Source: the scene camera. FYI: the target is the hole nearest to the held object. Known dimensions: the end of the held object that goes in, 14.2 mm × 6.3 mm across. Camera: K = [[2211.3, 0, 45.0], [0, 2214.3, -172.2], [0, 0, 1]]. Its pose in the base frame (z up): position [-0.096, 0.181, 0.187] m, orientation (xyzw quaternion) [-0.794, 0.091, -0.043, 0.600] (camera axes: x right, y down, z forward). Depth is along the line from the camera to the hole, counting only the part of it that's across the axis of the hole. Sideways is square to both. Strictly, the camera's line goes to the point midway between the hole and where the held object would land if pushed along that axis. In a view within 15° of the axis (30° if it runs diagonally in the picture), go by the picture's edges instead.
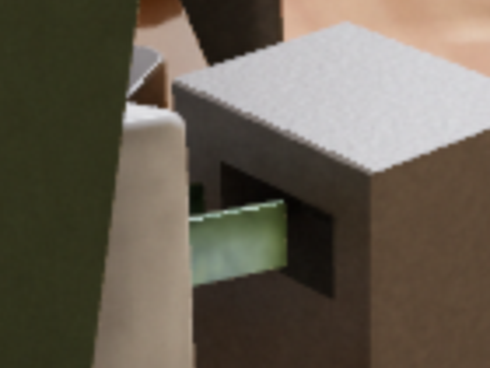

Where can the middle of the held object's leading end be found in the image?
(241, 222)

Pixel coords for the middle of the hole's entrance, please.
(275, 229)

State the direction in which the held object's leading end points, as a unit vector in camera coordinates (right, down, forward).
[0.83, -0.05, 0.56]

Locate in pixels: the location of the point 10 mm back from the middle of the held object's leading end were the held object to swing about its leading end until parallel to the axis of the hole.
(163, 253)

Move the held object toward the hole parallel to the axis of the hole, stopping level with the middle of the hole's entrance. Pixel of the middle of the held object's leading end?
(274, 210)

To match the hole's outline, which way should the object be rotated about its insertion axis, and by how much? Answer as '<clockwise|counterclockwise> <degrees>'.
clockwise 12

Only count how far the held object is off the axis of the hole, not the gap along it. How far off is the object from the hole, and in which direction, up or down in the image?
1.8 mm up

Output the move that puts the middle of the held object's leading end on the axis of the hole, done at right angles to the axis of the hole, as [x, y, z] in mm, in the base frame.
[0.1, -0.2, -2.0]

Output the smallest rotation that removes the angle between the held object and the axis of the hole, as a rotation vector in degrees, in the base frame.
[3, -7, 2]

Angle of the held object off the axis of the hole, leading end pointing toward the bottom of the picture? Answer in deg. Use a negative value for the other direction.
8

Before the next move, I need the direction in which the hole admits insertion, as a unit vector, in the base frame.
[0.91, 0.41, 0.00]

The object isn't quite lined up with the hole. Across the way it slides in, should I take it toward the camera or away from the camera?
away

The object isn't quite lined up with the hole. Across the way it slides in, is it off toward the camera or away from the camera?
toward

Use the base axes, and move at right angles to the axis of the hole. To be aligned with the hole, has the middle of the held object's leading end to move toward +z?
No

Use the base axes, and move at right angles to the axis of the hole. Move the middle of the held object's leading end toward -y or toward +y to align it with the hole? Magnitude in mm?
0.2 mm -y
